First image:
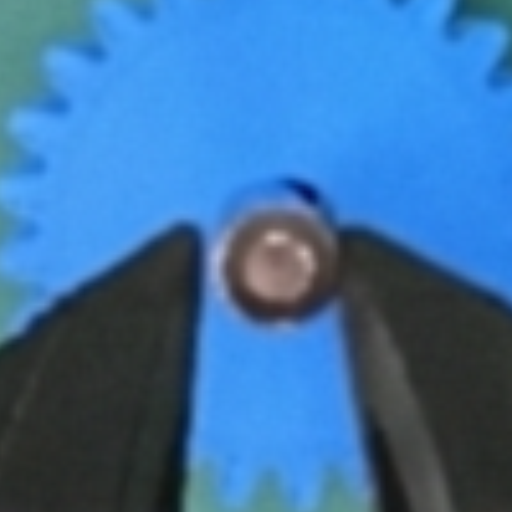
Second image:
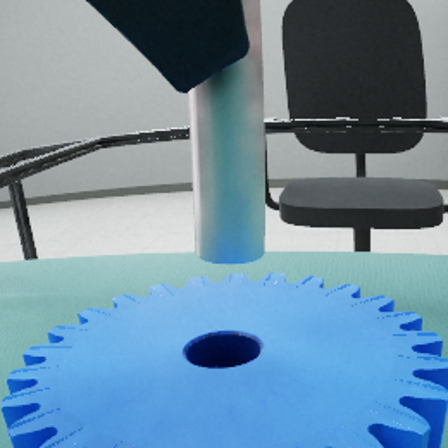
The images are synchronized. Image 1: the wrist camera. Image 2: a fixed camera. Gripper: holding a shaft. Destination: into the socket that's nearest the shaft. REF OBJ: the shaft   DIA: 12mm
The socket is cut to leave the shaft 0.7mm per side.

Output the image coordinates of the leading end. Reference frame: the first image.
(264, 228)

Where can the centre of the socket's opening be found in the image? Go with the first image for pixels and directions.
(286, 230)

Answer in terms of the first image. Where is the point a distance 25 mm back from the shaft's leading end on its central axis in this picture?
(269, 245)

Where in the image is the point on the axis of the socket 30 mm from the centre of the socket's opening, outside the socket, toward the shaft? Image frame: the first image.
(293, 269)

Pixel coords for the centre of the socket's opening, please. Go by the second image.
(223, 348)

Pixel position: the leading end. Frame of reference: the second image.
(230, 254)

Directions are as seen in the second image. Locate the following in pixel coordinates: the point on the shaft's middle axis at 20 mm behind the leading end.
(227, 138)

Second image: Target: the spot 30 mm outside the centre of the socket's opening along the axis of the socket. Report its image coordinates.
(205, 182)

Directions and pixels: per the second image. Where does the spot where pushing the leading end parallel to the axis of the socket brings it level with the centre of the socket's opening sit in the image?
(237, 338)

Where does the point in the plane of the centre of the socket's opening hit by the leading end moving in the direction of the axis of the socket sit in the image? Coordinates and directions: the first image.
(262, 209)

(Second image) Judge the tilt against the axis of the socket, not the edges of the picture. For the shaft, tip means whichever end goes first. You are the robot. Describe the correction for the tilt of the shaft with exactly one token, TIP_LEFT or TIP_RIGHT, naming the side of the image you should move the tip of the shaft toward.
TIP_RIGHT

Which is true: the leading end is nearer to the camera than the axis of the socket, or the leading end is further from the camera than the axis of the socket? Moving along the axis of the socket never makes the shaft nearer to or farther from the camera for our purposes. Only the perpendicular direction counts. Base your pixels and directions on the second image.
Further

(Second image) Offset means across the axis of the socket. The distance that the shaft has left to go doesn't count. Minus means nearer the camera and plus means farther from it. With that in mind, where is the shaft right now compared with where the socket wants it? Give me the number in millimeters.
+3.3 mm

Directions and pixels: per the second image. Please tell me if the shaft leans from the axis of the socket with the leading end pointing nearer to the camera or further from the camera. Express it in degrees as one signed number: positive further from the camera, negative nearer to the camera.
1

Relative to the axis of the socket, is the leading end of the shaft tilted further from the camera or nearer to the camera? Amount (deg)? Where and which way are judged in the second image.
1° further

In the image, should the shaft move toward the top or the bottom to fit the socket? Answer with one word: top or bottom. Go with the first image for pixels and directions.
bottom

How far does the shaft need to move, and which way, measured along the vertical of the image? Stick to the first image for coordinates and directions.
2.9 mm toward the bottom
